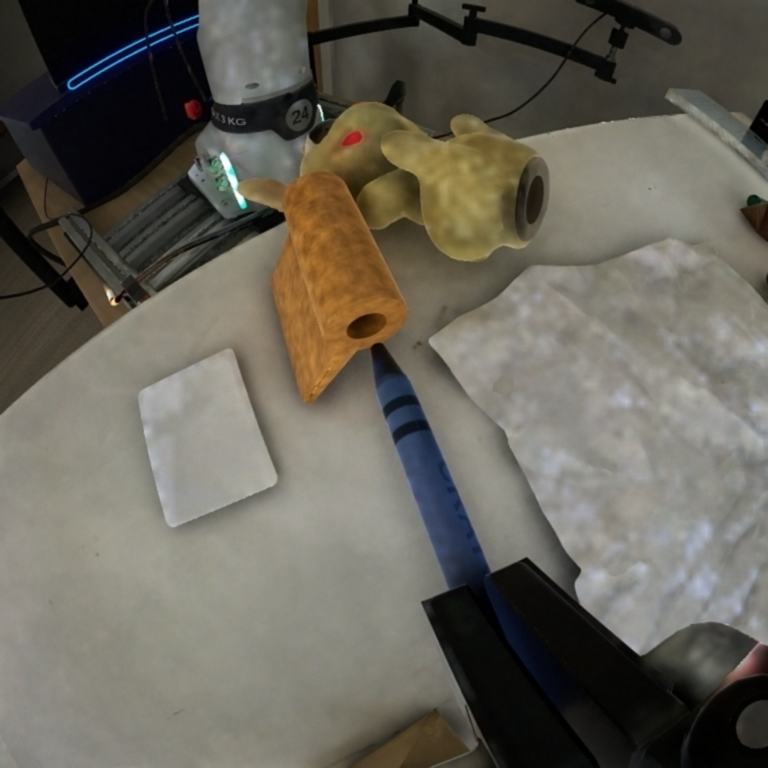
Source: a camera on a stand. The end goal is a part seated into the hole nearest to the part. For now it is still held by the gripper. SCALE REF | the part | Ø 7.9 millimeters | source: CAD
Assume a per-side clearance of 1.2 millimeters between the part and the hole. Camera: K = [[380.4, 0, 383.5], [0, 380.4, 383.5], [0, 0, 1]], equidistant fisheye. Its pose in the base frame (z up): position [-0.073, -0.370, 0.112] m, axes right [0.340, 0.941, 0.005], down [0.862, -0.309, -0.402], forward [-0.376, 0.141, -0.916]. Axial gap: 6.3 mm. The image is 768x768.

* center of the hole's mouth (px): (366,326)
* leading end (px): (376,346)
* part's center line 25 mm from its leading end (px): (413,438)
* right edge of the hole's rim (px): (386,318)
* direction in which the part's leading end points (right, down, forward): [-0.30, -0.78, 0.55]
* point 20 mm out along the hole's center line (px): (396,399)
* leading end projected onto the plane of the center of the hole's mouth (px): (368,325)

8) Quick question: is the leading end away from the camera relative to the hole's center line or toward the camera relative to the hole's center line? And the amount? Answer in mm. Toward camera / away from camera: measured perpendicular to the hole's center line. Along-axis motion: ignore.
0.3 mm toward

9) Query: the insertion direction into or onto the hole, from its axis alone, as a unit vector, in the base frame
[-1.00, 0.00, 0.00]

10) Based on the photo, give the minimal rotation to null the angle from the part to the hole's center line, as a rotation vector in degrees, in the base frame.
[0, 11, 2]

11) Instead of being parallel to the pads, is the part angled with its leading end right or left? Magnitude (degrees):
1.1° right

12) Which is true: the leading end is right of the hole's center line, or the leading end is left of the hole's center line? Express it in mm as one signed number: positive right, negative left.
0.4

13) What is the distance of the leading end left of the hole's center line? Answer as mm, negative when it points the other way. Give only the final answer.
-0.4

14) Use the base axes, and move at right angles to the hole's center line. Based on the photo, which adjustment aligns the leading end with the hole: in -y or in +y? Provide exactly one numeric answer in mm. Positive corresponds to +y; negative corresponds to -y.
-0.4

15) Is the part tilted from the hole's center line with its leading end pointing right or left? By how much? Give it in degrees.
0.1° right

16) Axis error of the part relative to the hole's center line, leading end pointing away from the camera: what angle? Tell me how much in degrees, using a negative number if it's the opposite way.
11.5

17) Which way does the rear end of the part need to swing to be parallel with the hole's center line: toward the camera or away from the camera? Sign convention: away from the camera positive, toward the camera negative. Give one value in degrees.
11.5
